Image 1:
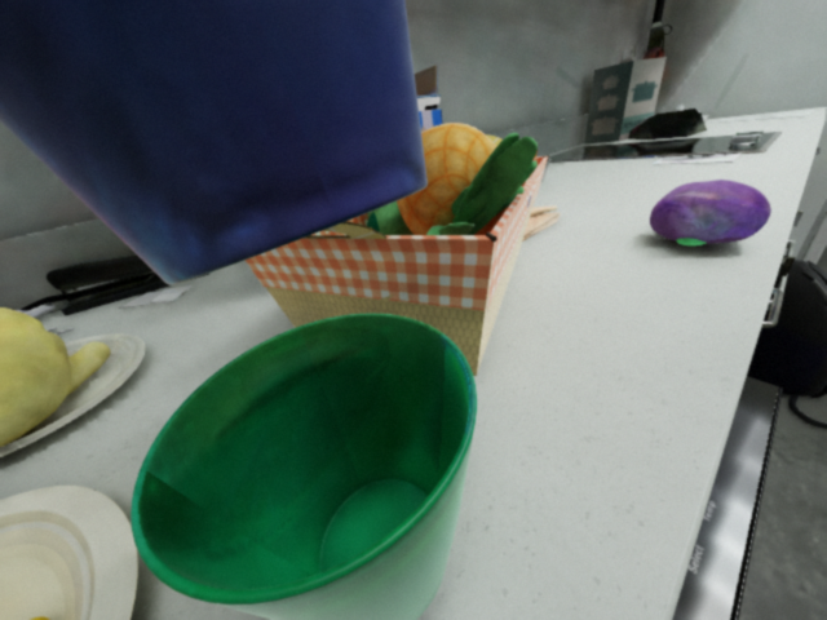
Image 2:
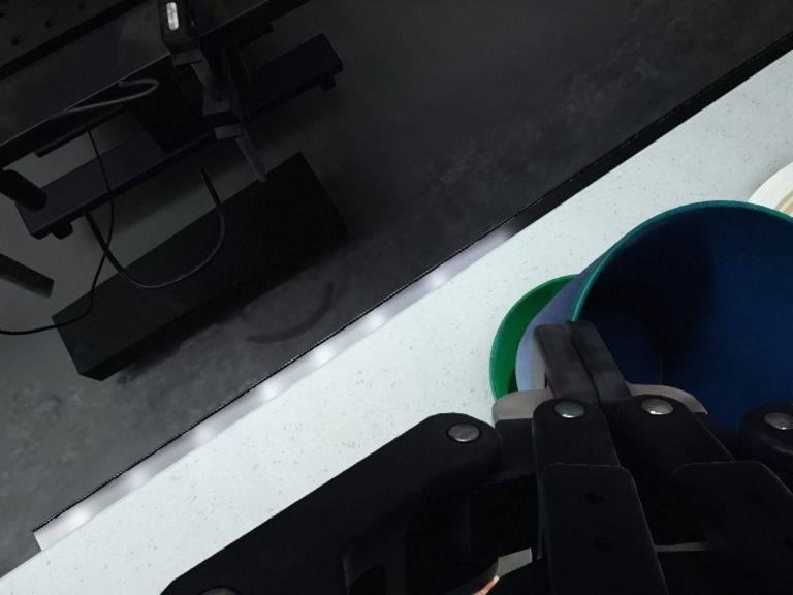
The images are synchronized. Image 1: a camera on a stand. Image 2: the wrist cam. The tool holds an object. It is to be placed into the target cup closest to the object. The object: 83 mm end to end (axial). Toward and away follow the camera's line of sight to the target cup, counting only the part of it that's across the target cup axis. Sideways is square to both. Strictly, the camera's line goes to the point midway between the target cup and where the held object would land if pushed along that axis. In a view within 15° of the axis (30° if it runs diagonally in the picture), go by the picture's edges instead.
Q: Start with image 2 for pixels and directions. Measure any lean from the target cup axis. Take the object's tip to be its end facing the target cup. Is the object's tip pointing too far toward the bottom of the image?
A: No
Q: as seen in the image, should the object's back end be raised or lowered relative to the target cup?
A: it should be raised.
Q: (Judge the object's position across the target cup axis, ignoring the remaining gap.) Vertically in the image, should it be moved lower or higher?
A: Higher
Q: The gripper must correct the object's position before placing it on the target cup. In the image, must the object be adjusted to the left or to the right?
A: To the right
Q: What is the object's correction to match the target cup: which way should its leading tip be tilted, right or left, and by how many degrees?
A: Right, 10 degrees
